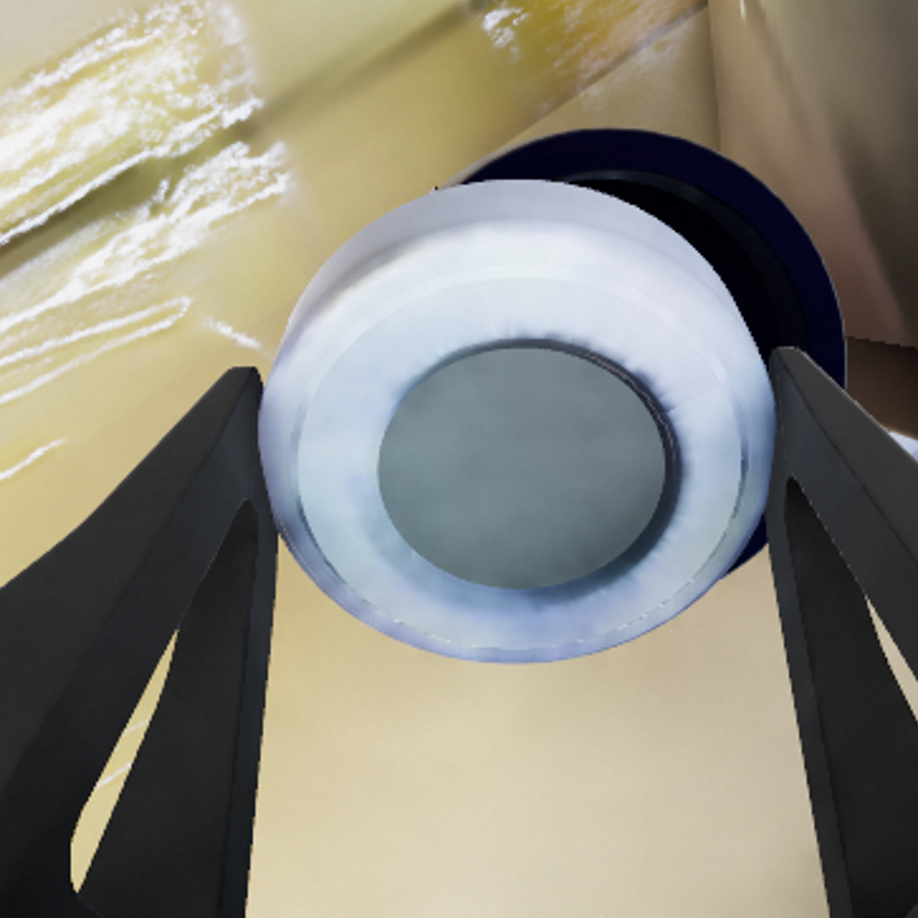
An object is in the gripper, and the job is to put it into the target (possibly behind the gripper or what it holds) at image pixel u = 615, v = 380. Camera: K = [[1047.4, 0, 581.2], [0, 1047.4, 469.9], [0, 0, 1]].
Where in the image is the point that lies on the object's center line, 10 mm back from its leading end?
[521, 457]

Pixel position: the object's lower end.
[519, 415]

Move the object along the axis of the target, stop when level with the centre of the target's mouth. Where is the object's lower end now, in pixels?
[506, 390]

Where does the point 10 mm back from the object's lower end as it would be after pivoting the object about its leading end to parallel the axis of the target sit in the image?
[526, 426]

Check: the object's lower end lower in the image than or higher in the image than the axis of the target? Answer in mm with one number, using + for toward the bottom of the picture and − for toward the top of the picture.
1

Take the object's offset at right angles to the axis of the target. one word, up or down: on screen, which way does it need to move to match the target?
up

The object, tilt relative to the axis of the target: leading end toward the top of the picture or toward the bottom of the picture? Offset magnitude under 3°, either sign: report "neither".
Up

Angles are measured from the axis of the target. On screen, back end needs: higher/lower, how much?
Higher, 22°

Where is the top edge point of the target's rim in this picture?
[617, 169]

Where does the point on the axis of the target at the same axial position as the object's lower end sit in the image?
[651, 402]
